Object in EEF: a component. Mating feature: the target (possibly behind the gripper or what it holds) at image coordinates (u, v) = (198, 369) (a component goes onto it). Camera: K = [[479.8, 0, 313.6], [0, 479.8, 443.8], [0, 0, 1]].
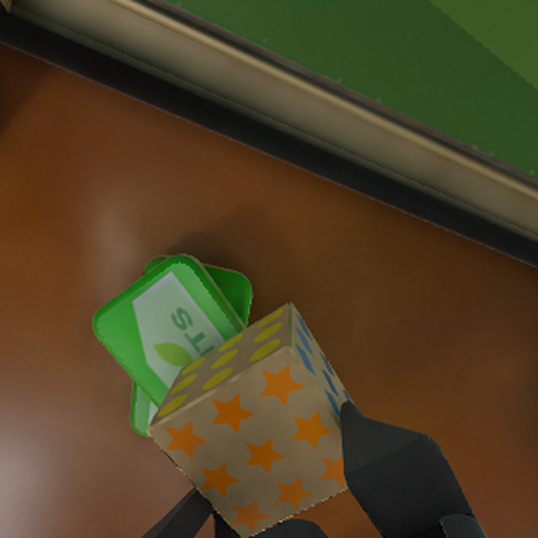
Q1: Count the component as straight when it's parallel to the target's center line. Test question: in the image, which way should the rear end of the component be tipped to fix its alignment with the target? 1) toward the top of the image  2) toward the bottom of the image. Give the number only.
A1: 1

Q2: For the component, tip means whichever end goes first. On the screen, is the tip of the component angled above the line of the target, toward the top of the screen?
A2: Yes

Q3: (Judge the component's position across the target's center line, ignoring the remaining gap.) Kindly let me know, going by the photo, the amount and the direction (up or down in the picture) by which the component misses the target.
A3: Down, 7.0 mm

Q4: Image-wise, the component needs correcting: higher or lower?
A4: Higher

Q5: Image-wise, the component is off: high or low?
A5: Low

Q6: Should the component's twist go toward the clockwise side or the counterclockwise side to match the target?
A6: counterclockwise

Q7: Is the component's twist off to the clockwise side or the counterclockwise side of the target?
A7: clockwise

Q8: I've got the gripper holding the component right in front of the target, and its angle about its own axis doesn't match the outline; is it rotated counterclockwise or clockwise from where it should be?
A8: It's rotated 2° clockwise from where it should be.

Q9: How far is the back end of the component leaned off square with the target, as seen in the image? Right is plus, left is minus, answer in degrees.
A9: -6°

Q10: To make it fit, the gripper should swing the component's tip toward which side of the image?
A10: Left

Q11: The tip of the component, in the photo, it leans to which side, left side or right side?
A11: right

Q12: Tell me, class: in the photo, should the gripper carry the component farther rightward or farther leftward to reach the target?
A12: It should carry it farther leftward.

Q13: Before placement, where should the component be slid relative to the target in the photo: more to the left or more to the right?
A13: It should be slid more to the left.
